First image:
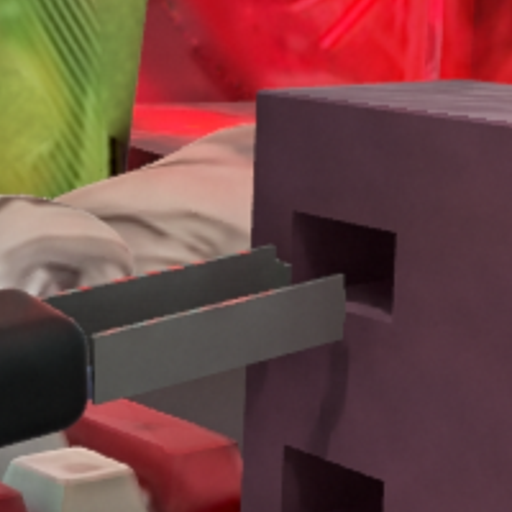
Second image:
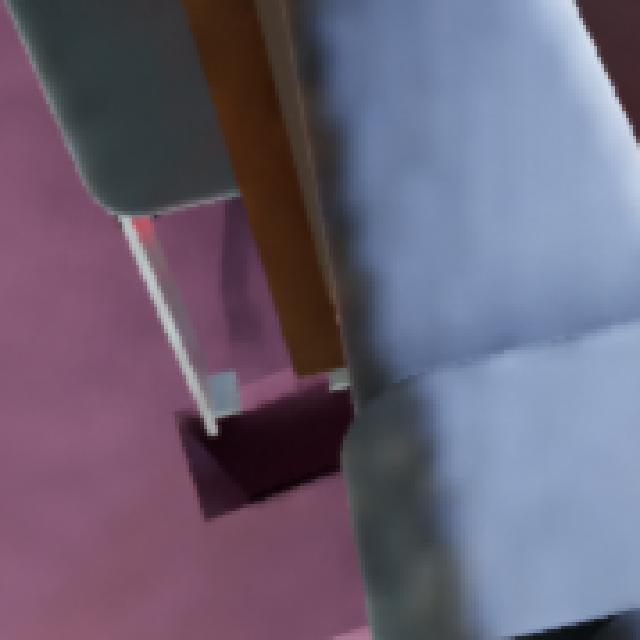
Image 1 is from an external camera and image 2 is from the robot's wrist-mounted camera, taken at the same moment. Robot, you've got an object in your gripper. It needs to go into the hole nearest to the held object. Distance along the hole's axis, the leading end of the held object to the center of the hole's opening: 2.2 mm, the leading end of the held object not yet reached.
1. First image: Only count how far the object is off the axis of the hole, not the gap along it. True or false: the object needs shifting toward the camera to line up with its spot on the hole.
True
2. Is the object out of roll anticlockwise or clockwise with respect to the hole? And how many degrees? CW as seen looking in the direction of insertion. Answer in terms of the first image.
Clockwise, 5°
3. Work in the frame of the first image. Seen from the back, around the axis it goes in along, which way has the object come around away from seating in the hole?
Clockwise
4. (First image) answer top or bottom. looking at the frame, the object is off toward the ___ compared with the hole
bottom
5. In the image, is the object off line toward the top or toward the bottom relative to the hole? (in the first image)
Toward the bottom
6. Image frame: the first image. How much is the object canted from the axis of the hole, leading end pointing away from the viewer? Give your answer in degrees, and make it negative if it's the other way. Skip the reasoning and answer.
-9
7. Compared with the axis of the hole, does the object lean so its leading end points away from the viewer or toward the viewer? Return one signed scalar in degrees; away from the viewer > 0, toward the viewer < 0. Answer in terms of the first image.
-9
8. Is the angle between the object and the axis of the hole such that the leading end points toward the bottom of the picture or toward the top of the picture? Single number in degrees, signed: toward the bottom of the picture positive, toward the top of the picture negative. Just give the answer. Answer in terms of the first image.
-4
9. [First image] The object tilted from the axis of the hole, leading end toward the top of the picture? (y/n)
Yes
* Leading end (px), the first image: (310, 289)
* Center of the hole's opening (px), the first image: (341, 265)
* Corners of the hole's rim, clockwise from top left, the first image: (293, 210), (396, 232), (392, 323), (289, 296)
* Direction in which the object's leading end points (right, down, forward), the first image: [0.85, -0.14, 0.50]
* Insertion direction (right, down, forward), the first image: [0.78, -0.05, 0.62]
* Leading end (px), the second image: (283, 382)
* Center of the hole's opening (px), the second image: (279, 432)
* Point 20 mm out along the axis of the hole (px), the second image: (187, 317)
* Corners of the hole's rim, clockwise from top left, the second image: (173, 412), (351, 344), (387, 452), (205, 522)
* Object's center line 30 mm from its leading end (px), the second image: (190, 116)
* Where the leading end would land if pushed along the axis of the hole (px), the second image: (291, 393)
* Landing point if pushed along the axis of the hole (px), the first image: (327, 286)
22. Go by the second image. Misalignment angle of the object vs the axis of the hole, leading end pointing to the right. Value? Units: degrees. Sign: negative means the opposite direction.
-5
